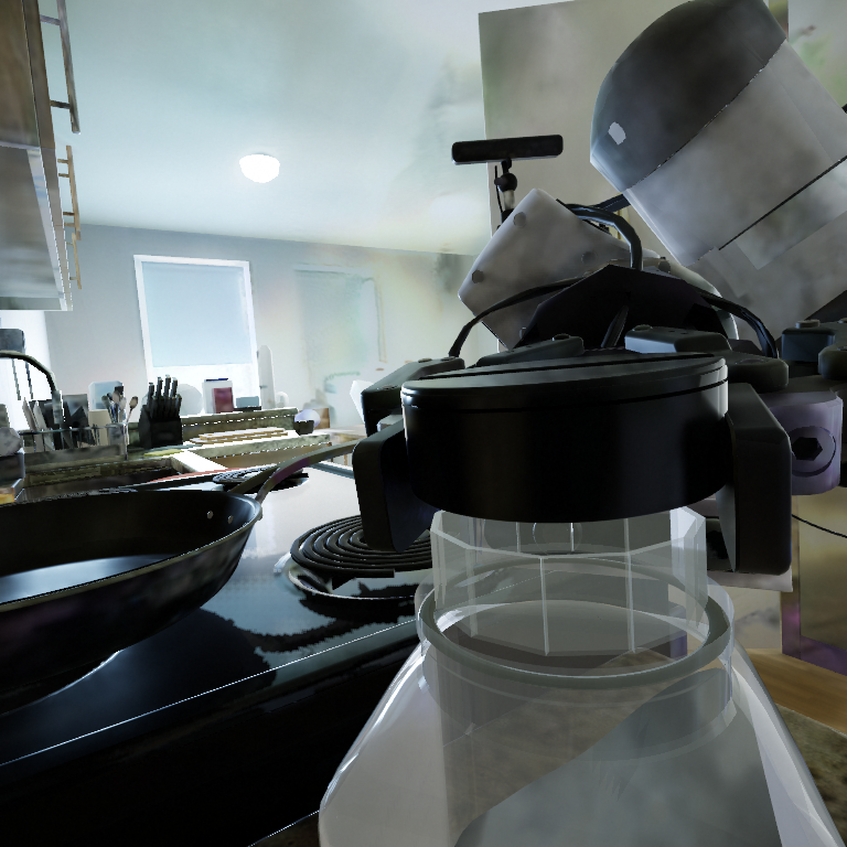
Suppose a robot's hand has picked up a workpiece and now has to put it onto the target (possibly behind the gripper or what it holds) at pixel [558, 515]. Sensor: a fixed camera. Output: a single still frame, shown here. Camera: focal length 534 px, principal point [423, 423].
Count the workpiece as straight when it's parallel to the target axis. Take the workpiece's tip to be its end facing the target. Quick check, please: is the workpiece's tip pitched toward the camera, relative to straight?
No
